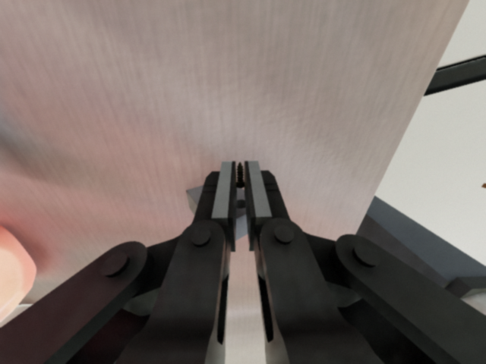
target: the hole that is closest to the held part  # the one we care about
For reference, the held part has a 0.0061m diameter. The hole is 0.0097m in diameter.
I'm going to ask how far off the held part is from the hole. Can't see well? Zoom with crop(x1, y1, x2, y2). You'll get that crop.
crop(180, 140, 280, 240)
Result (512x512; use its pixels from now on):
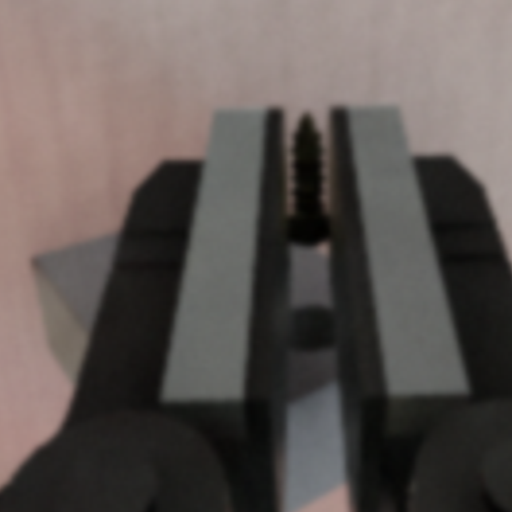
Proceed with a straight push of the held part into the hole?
Not yet. Swing the held part's rear end 3.9° further from the camera, pivoting on its leading end. Shift the held part 5 mm further from the camera. Then slide it straight in.
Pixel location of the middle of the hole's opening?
(311, 327)
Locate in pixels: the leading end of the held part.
(309, 236)
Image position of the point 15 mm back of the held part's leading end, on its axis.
(306, 109)
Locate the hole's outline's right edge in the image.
(350, 327)
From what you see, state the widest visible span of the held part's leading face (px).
56 px
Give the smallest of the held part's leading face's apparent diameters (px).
30 px
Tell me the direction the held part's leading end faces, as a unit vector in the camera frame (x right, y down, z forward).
[0.01, 0.86, 0.51]
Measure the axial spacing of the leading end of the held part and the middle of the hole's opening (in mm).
16 mm
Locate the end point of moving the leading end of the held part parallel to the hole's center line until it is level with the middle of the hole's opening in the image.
(309, 353)
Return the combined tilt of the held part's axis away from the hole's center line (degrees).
4.0°
